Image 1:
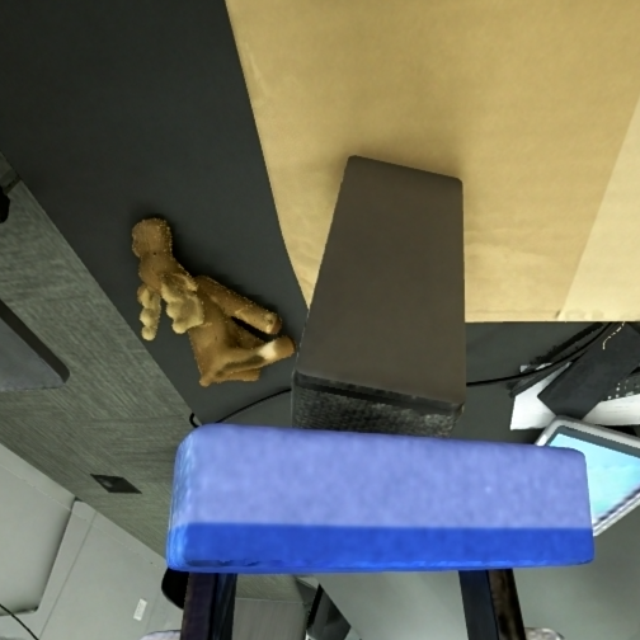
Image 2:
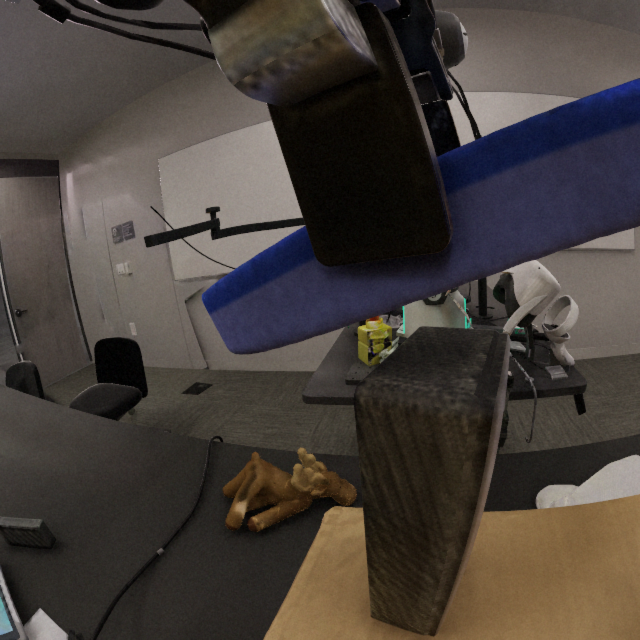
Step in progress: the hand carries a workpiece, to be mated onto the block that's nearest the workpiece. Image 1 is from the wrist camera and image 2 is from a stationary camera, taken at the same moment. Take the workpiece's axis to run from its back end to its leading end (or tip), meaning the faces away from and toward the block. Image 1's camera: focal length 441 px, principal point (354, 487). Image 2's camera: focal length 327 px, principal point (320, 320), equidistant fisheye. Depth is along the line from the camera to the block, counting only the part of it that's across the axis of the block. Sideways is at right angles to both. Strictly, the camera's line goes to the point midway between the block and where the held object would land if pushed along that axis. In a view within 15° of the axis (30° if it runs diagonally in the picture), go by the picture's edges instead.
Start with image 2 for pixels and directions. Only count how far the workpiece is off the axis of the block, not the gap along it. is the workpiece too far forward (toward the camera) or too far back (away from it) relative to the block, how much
too far back, 2.1 mm
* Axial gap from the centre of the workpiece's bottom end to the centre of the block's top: 24.6 mm

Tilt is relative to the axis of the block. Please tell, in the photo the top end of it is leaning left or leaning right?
left

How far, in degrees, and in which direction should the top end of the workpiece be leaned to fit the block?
18.9° to the right
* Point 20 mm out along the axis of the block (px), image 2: (445, 276)
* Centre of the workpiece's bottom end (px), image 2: (444, 256)
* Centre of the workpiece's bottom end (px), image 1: (355, 496)
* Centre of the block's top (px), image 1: (371, 426)
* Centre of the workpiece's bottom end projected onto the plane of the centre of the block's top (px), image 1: (364, 426)
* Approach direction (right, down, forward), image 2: [0.12, 0.96, 0.25]
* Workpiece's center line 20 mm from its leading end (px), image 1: (355, 570)
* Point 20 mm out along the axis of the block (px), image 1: (364, 482)
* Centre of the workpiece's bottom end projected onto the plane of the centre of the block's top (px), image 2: (447, 348)
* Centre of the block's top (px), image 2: (447, 351)
